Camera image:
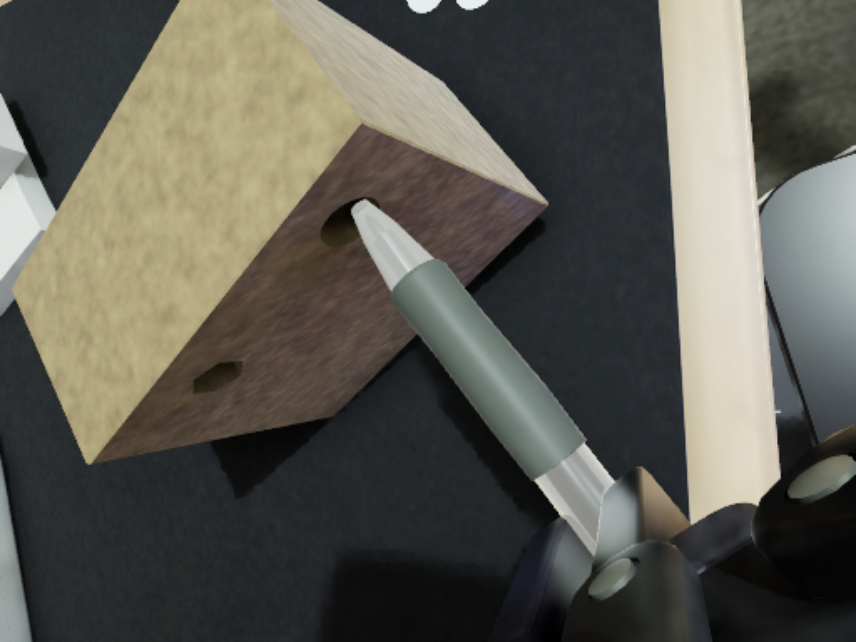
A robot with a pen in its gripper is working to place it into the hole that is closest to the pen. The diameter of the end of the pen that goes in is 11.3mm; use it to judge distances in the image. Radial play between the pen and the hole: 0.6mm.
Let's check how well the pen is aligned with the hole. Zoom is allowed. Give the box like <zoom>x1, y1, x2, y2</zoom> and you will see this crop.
<zoom>240, 100, 530, 390</zoom>
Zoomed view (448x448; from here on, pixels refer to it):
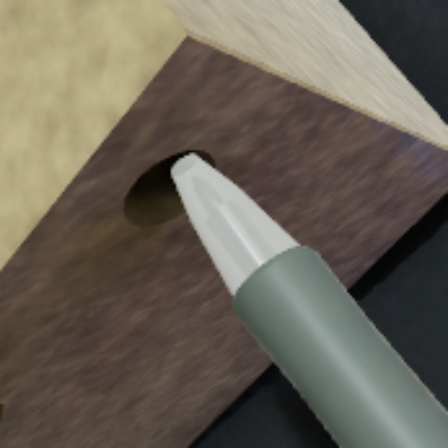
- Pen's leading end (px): [184, 165]
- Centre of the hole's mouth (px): [170, 189]
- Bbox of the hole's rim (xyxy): [122, 150, 215, 227]
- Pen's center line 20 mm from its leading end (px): [285, 297]
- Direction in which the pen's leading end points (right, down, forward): [-0.59, -0.77, 0.24]
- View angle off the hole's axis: 59.0 degrees

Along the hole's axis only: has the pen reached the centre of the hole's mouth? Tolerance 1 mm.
Yes
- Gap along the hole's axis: 0.0 cm
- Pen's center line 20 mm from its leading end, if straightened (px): [278, 295]
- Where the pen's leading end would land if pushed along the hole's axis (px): [182, 162]

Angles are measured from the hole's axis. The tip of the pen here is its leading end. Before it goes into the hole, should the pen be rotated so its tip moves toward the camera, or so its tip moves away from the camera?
It should be rotated so its tip moves away from the camera.

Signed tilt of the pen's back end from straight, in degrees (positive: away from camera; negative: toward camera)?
+5.7°

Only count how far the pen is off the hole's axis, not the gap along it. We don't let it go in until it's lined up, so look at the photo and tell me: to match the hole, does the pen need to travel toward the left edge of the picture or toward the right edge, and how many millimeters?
Toward the left edge, 3 mm

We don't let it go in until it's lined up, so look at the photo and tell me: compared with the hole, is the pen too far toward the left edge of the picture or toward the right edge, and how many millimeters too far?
Toward the right edge, 3 mm

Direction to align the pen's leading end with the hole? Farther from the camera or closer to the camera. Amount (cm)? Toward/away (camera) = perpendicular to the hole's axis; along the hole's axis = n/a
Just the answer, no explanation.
0.3 cm farther

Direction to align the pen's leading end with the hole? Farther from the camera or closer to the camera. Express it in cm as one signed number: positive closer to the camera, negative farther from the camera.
-0.3

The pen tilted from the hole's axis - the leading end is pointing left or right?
Left

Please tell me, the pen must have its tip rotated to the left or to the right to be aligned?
To the right.
